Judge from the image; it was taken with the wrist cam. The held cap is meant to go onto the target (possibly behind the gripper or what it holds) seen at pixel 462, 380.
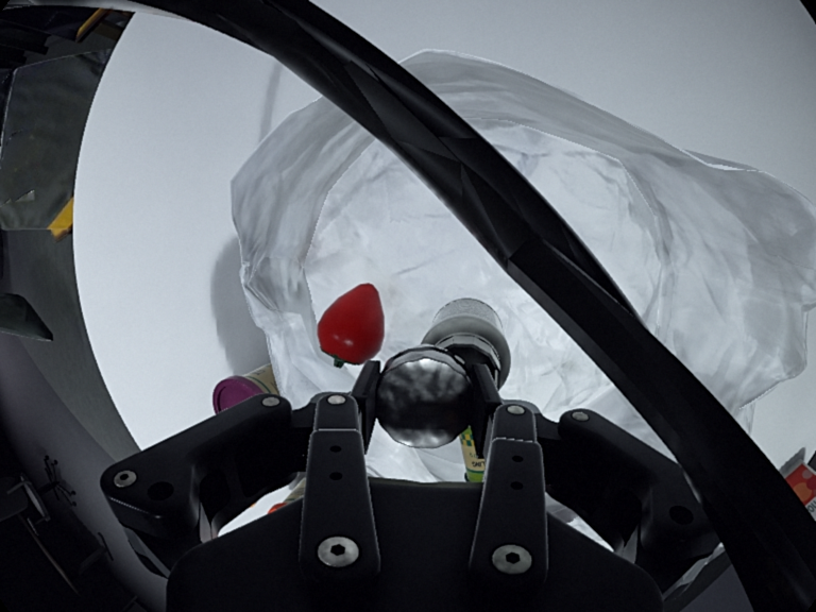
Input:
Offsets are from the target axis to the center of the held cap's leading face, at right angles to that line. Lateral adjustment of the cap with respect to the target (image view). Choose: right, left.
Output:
Right
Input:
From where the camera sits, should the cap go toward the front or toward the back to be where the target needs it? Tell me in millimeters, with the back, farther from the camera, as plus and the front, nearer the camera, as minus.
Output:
-4.2 mm
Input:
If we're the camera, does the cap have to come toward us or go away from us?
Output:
toward us
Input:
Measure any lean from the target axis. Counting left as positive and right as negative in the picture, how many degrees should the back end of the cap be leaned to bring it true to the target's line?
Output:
7°
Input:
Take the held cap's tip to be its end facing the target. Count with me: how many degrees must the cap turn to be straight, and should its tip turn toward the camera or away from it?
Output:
3 degrees, toward the camera.
